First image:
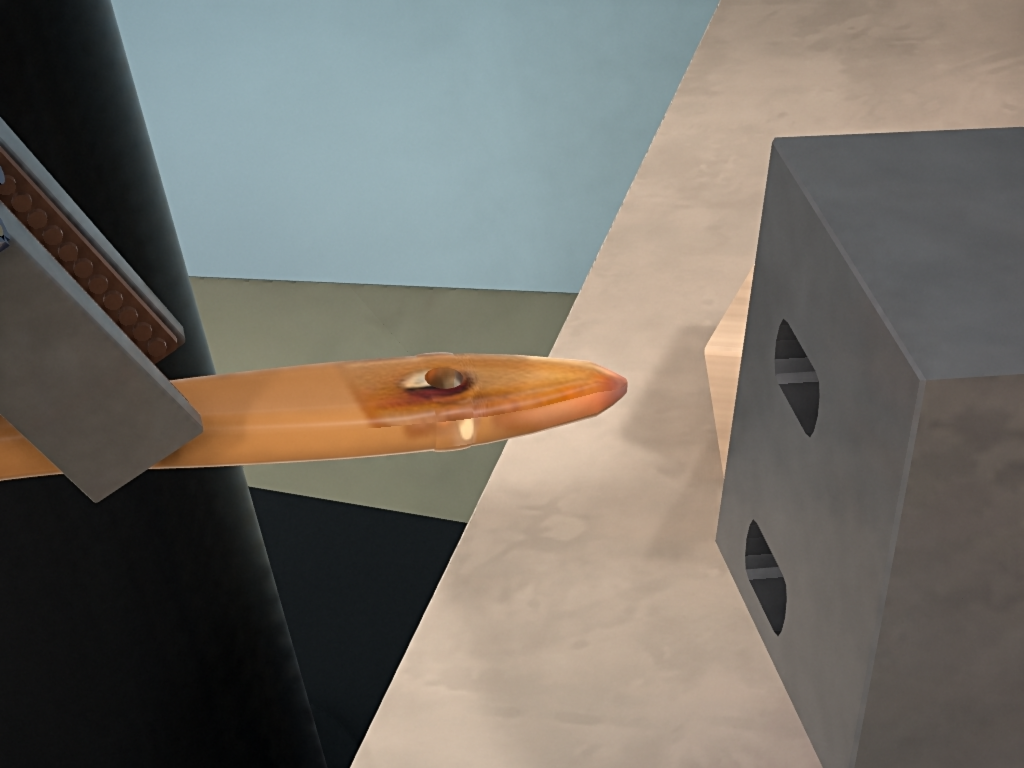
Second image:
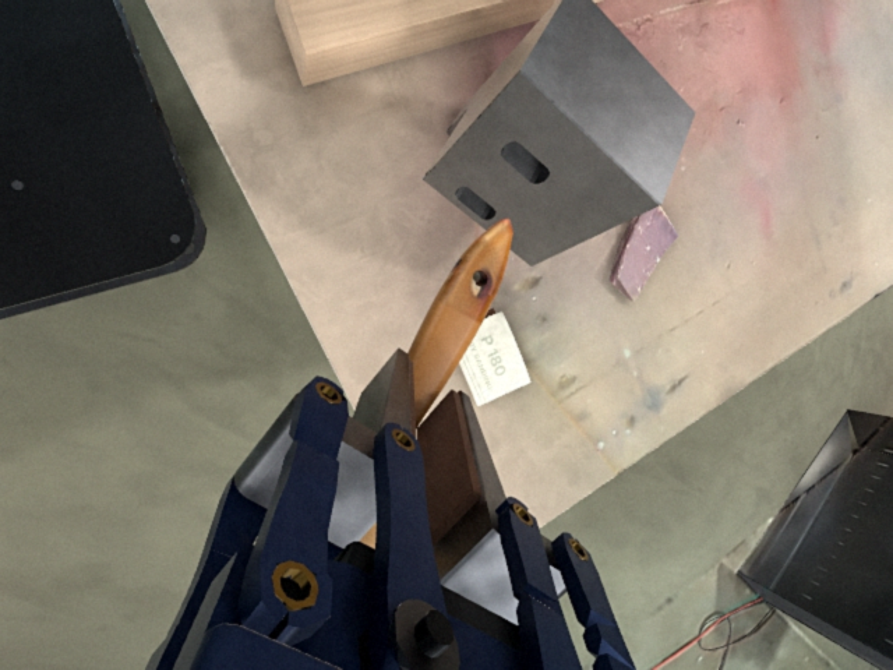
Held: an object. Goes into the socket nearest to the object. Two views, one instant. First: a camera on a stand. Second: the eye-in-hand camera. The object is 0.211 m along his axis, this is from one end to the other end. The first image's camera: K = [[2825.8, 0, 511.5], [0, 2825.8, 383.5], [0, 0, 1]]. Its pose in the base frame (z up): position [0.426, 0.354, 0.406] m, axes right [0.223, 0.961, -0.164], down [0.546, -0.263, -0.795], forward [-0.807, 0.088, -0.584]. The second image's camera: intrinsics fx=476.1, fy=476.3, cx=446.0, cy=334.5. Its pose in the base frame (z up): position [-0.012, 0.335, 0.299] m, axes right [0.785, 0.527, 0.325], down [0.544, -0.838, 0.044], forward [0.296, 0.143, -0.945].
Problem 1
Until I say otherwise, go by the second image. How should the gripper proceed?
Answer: Move the object 4.7 mm left and 1.9 mm to the far side. Then push it straight in.
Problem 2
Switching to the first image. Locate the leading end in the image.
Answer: (626, 385)
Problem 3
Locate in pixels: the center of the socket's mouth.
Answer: (796, 377)
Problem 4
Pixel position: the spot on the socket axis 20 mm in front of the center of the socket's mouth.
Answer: (687, 384)
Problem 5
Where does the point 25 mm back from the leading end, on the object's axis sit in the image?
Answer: (483, 397)
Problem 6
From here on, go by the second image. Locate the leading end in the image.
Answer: (507, 220)
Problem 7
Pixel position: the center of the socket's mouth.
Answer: (525, 163)
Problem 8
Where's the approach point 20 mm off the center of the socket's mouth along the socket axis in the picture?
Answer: (507, 196)
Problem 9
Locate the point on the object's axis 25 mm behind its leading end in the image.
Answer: (481, 267)
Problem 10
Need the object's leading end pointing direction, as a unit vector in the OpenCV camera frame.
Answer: [0.45, -0.83, 0.35]
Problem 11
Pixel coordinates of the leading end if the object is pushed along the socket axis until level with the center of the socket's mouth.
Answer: (536, 165)
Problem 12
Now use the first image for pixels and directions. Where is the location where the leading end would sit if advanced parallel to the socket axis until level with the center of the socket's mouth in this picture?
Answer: (805, 374)
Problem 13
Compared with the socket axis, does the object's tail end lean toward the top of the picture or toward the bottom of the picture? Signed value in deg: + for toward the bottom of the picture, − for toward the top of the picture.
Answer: 1.2
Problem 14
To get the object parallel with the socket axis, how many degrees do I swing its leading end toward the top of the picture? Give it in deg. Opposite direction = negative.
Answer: -1.2
